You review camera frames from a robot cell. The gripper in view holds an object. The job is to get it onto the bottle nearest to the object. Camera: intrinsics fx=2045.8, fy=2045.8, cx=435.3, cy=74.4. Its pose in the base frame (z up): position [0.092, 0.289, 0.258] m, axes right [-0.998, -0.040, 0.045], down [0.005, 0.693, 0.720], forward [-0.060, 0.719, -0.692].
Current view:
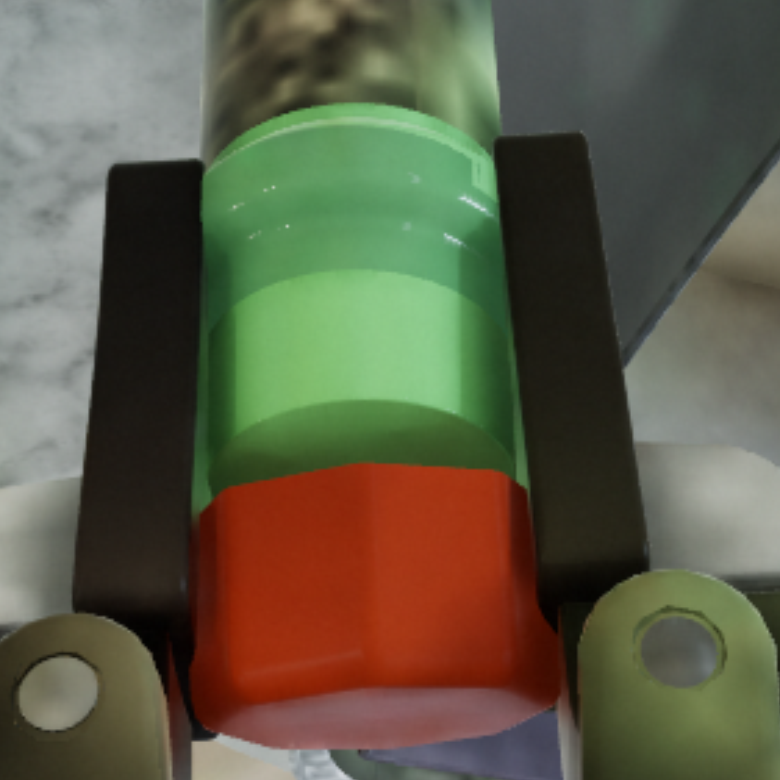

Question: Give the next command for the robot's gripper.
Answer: Tilt the object's tail end 16° toward the camera, pivoting on its leading end. Move the object 2 mm away from the camera. Then push it straight on.

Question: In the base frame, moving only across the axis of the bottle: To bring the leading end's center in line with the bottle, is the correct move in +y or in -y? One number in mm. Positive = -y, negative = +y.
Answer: -2

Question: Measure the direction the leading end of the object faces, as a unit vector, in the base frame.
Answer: [0.04, -0.27, -0.96]

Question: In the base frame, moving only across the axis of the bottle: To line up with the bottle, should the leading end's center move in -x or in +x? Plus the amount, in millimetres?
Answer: 0 mm

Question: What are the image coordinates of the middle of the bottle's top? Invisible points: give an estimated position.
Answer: (361, 489)

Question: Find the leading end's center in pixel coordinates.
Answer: (368, 515)

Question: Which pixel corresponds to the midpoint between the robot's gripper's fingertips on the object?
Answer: (356, 229)

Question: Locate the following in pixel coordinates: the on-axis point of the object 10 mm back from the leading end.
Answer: (376, 666)

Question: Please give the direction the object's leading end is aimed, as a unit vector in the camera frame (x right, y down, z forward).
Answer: [-0.07, -0.88, 0.47]

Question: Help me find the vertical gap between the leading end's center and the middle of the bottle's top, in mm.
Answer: 4 mm

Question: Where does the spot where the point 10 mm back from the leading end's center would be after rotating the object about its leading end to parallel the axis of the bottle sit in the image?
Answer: (371, 651)

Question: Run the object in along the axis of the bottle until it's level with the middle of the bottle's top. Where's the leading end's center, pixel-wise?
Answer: (367, 469)

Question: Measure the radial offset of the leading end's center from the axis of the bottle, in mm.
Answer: 2 mm
